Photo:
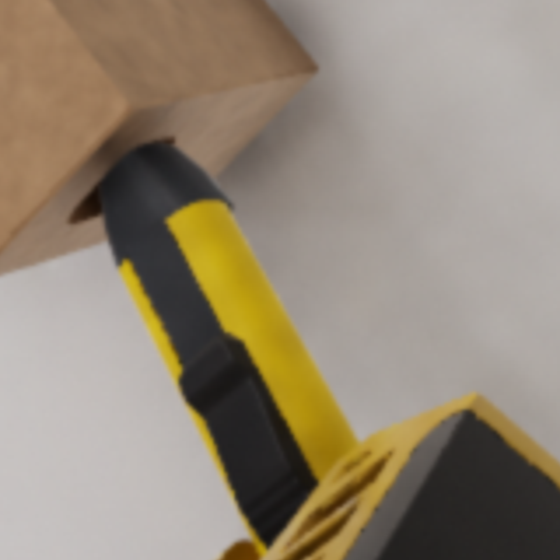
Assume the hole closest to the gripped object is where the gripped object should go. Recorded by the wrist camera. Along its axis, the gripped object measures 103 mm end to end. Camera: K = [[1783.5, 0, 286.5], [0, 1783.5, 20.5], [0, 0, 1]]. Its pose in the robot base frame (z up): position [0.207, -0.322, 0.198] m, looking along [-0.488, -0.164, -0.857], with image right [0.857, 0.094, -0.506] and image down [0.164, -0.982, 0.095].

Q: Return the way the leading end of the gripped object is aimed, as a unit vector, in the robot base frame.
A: [-0.74, 0.63, -0.23]
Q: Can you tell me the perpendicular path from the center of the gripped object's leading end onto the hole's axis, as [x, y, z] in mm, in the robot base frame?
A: [-4.7, -5.8, -6.5]
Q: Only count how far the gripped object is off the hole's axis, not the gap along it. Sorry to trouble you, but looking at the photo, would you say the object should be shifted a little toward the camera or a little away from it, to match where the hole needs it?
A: away
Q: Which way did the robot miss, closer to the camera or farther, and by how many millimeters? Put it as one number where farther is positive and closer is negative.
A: -9.6 mm
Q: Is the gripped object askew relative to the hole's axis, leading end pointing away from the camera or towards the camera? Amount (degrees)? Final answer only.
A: away, 10°
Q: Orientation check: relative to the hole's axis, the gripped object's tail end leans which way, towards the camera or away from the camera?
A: towards
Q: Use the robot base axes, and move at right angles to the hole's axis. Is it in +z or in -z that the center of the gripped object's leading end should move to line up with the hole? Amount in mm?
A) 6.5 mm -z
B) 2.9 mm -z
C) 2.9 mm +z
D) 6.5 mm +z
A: A
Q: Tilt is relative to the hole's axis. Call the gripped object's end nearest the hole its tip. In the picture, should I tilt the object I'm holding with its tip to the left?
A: Yes
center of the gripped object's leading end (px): (136, 164)
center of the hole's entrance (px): (121, 181)
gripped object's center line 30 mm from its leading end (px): (256, 391)
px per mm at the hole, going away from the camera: 2.2
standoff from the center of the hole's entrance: 2.2 mm
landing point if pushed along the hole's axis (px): (125, 149)
